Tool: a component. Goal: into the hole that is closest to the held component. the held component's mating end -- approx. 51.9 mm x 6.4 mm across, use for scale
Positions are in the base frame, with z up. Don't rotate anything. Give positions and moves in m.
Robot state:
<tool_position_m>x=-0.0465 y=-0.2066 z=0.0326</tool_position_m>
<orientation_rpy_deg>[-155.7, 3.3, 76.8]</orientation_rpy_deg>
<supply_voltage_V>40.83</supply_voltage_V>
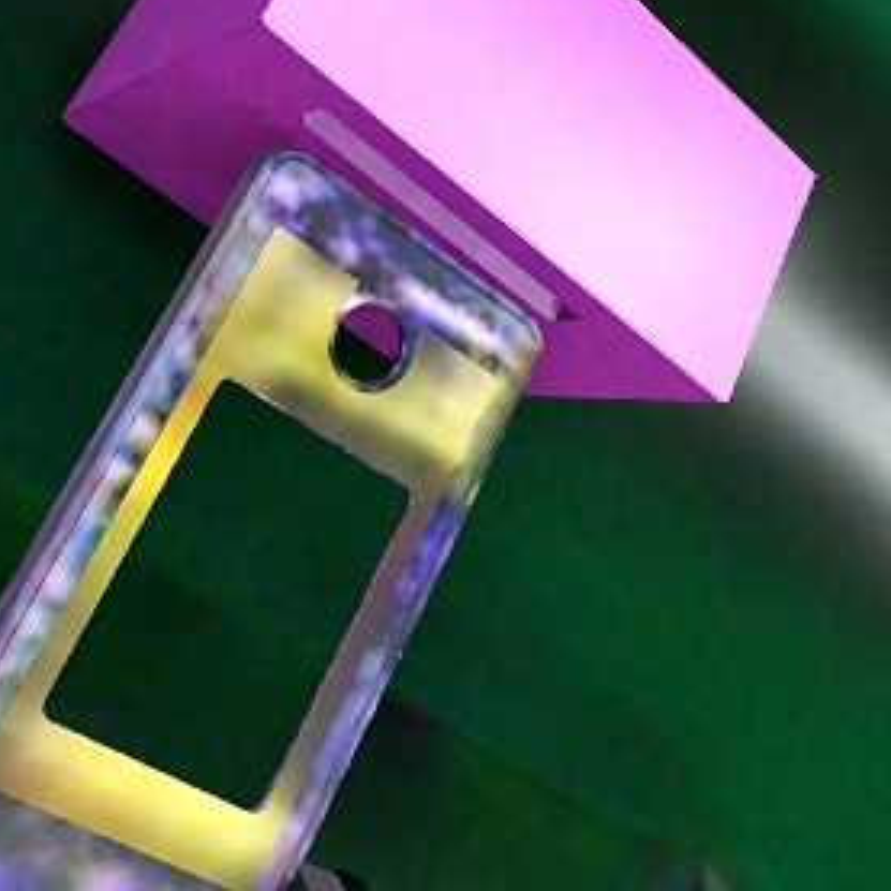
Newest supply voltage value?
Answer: 40.83 V
